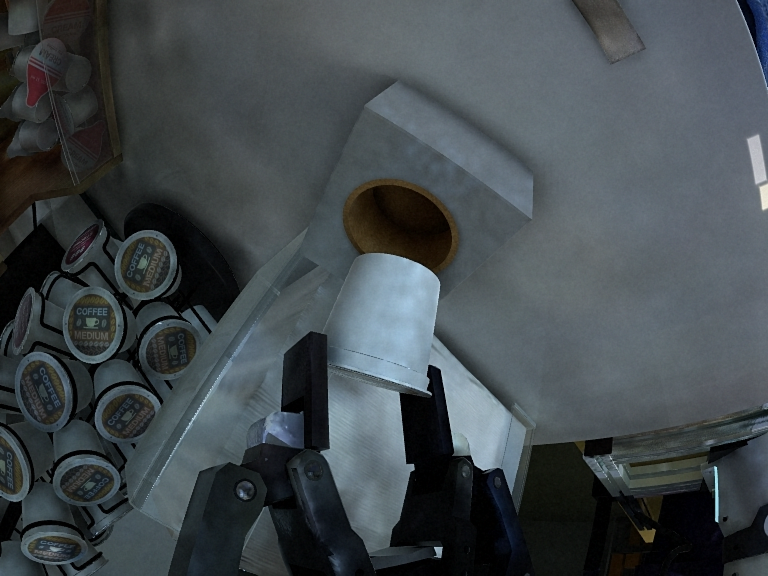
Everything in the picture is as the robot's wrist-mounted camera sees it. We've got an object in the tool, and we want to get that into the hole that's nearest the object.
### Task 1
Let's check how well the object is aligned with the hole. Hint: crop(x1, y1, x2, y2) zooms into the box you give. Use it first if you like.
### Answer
crop(220, 120, 560, 460)
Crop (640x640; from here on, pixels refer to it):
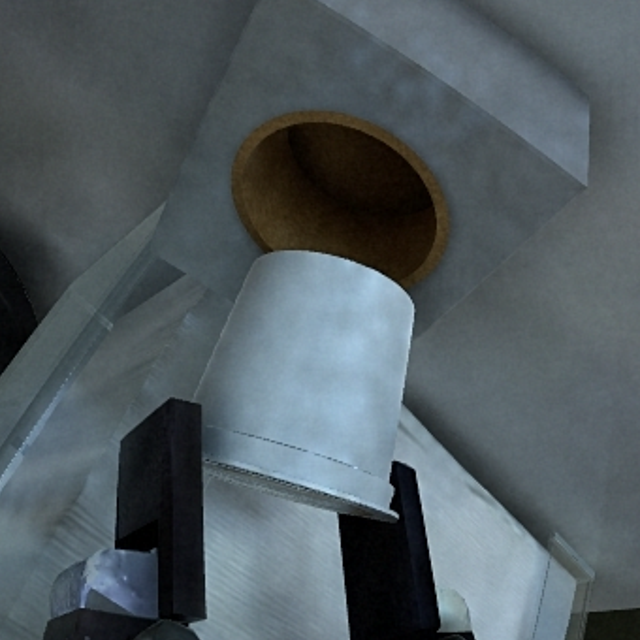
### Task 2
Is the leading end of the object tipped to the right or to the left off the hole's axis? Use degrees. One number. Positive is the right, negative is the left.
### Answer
-9
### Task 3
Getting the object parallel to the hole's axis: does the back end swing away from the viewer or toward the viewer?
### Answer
toward
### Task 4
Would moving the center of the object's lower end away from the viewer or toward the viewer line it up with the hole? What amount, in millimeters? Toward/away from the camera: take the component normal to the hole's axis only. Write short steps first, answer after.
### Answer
Leading end at [333, 289], hole at [335, 211]
Gap along the axis ≈ 7.5 mm
Pushed straight in, it lands at [343, 266]
Its miss has a component of 45.8 px away from the viewer
Scale that way ≈ 3.3 px/mm
Offset = 45.8 / 3.3 = 13.9 mm
Answer: toward, 13.9 mm
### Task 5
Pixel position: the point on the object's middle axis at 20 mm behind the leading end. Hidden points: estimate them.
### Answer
[308, 375]
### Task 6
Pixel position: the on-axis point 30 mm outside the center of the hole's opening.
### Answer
[283, 310]
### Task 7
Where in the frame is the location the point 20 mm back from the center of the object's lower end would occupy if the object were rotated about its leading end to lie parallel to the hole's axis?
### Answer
[300, 357]
